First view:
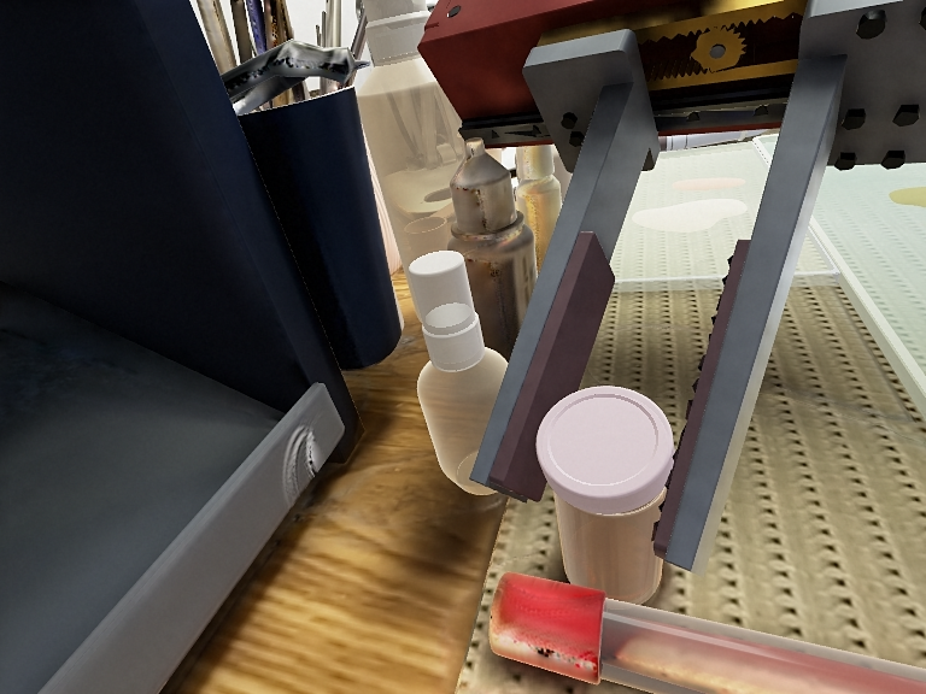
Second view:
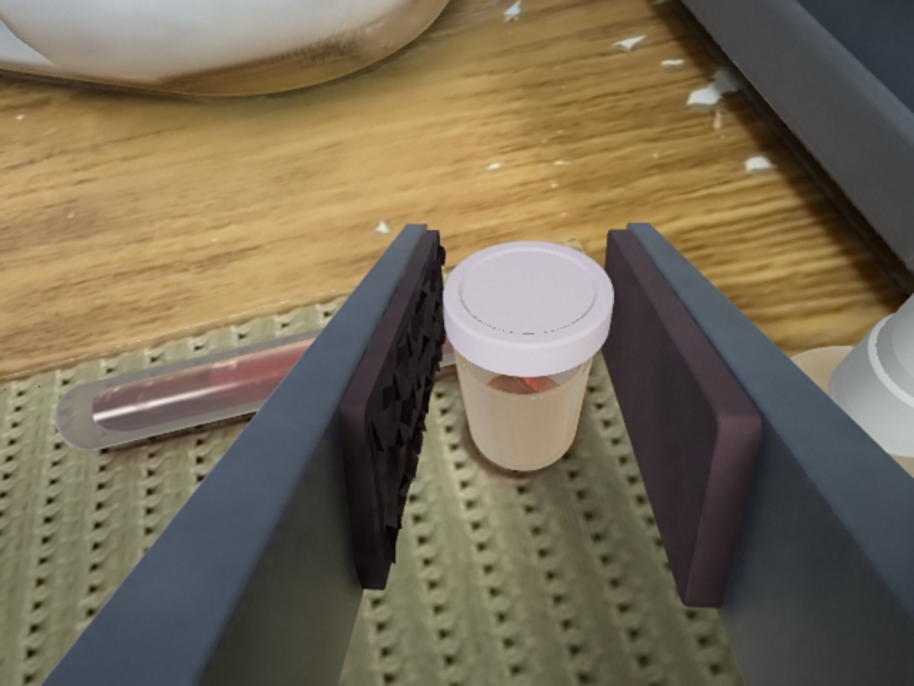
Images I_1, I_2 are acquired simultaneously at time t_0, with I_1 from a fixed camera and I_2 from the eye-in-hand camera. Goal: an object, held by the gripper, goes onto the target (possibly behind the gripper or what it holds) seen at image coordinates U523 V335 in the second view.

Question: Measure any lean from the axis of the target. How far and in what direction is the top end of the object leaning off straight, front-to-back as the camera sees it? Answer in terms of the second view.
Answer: 14° away from the camera
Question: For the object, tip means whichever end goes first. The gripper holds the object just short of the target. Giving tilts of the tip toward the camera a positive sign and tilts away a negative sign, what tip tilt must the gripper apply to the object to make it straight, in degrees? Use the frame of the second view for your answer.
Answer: -14°
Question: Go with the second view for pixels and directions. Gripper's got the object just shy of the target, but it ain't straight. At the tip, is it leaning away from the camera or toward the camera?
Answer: Toward
